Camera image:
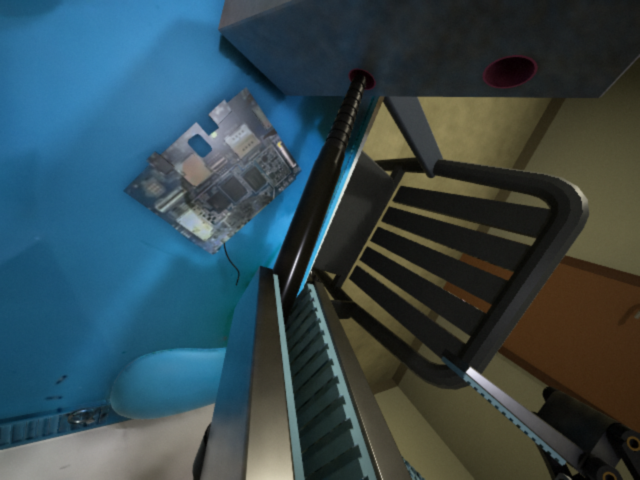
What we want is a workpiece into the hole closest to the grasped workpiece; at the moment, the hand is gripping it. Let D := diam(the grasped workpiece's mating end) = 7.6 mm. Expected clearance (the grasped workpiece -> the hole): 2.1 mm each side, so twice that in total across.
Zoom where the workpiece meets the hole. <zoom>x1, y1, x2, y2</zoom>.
<zoom>290, 60, 390, 160</zoom>
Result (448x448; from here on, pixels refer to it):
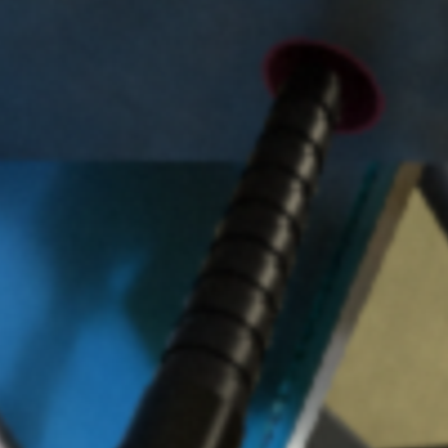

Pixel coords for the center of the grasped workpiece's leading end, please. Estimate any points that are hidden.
(315, 86)

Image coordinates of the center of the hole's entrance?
(322, 89)

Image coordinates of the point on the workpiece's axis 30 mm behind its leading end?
(213, 359)

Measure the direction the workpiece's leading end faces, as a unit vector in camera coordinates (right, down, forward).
[0.34, -0.94, 0.08]

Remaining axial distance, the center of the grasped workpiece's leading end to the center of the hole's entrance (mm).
1.2 mm

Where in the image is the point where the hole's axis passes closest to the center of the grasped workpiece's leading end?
(317, 102)

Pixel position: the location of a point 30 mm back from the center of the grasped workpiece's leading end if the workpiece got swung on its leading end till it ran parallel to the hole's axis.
(199, 391)

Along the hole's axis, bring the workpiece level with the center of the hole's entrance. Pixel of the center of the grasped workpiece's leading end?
(320, 73)

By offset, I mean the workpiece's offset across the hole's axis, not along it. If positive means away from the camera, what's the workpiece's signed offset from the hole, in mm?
-2.1 mm

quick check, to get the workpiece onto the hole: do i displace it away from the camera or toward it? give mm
away from the camera, 2.1 mm

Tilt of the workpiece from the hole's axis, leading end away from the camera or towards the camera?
Away
